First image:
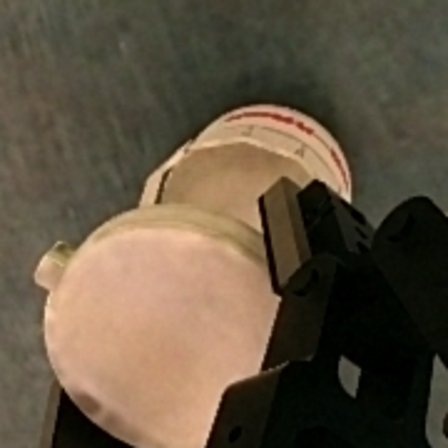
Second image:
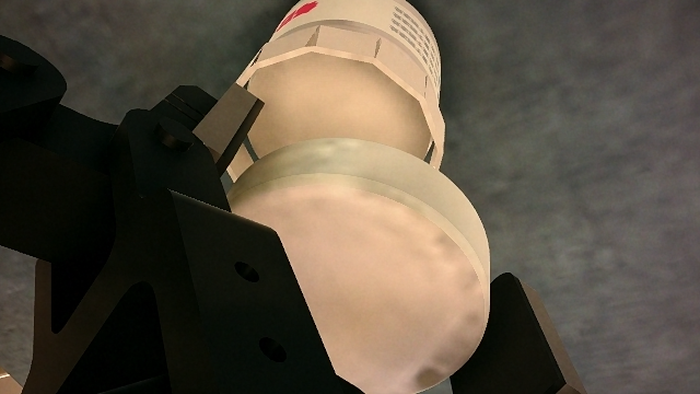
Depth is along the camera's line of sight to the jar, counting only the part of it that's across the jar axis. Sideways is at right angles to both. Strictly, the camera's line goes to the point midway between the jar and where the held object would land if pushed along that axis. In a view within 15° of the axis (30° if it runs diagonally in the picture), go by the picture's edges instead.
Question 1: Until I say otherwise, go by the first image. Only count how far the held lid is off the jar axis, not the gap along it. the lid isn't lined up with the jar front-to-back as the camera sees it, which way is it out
back, away from the camera
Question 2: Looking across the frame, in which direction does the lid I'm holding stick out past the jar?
To the left.
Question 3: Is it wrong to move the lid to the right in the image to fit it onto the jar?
No
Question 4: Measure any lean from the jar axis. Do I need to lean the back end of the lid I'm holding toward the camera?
No.
